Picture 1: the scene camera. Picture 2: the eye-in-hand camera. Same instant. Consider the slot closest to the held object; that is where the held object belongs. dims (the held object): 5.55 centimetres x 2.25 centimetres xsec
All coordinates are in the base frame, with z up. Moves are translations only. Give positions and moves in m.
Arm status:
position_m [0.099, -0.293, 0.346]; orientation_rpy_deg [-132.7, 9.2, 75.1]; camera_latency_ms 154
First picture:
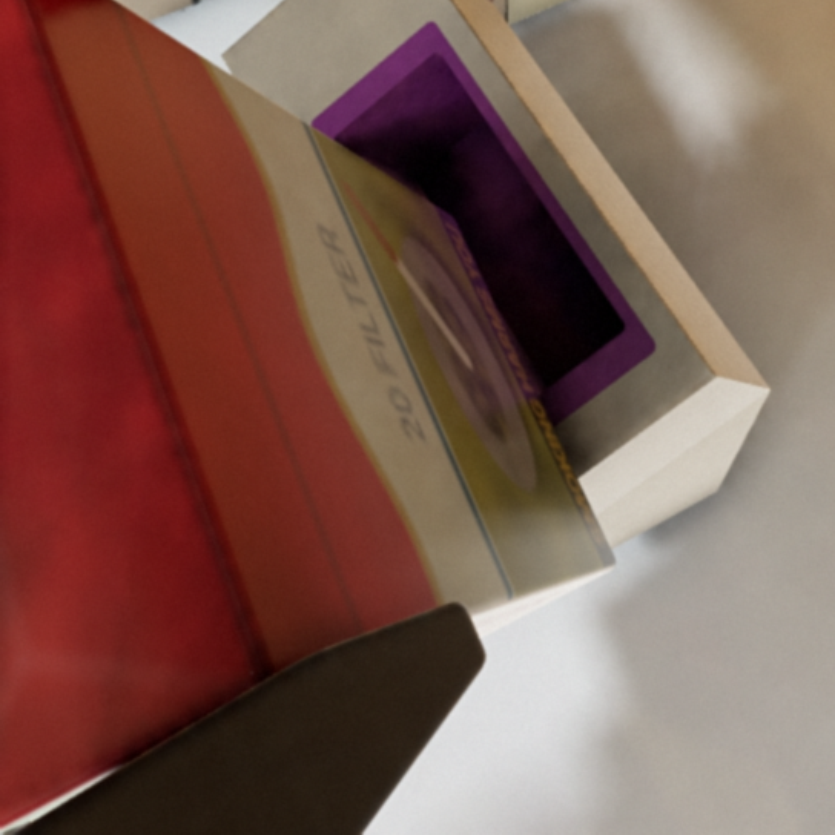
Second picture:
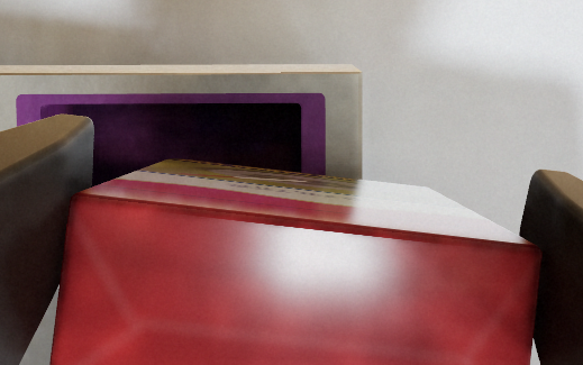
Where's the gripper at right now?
[0.099, -0.293, 0.346]

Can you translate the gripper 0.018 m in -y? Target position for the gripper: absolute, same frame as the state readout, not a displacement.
[0.099, -0.311, 0.346]
